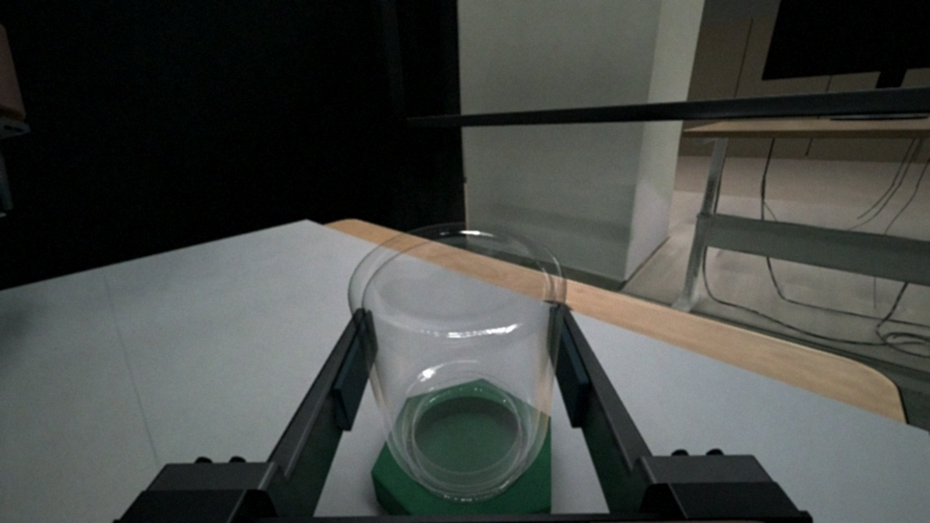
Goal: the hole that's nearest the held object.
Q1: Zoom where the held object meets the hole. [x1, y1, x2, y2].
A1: [270, 93, 700, 523]
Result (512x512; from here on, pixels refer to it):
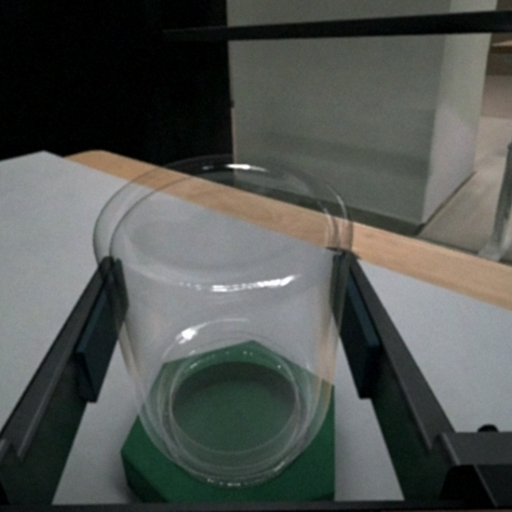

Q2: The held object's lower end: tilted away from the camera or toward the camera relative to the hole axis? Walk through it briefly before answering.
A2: If it were straight, the held object would be seen about 41° from end-on
It's seen about 32° from end-on
Its rear end leans 41 - 32 = 9° toward the camera, so its lower end points away from the camera
=> away

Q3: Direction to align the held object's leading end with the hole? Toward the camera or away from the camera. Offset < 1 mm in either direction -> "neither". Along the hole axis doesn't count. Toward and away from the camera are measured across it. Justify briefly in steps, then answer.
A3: Lower end at (234, 409), hole at (234, 415)
Gap along the axis ≈ 8.9 mm
Pushed straight in, it lands at (235, 424)
Its miss has a component of 9.7 px toward the camera
Scale that way ≈ 1.98 px/mm
Offset = 9.7 / 1.98 = 4.9 mm
=> away
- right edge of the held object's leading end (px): (306, 404)
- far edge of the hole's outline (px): (231, 361)
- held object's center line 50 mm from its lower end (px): (230, 328)
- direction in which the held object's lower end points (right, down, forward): [0.04, 0.85, 0.53]
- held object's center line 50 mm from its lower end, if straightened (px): (229, 312)
